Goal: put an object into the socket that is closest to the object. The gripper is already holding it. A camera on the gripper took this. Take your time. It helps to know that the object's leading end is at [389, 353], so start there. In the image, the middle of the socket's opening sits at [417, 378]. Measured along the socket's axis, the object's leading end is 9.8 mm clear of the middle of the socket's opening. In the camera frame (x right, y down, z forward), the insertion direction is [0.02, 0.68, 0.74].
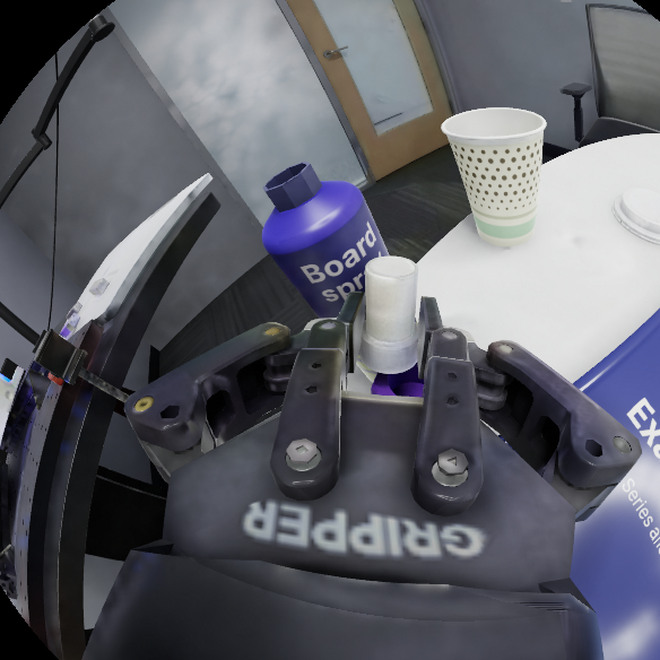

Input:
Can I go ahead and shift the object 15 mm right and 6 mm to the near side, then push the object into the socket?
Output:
Not yet. Swing the object's back end 5.4° to the near side, pivoting on its leading end. Then make that move, and slide it straight in.

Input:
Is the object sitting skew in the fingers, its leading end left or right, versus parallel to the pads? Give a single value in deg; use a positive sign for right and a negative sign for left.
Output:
1.4

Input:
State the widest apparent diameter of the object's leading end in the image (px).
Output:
59 px

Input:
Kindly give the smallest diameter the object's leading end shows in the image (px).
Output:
39 px

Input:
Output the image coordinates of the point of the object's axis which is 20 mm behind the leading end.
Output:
[390, 320]

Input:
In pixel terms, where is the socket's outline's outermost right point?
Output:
[447, 380]

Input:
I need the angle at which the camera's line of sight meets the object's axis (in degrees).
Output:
48.3°

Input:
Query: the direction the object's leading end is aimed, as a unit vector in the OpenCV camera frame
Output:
[0.00, 0.74, 0.67]

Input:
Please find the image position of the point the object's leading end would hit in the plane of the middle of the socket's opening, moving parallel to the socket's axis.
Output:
[388, 366]

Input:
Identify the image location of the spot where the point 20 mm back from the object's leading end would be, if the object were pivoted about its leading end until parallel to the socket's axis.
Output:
[390, 323]
